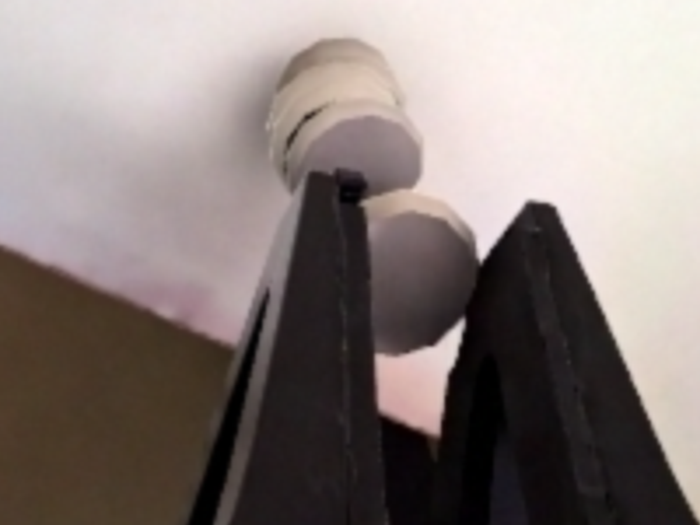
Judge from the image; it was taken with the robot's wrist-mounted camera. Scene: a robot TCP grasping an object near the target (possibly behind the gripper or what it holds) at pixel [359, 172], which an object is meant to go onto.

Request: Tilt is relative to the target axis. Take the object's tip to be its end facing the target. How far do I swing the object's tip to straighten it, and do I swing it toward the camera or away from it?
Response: 12.8°, toward the camera
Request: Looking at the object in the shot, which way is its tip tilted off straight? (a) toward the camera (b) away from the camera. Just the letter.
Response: b
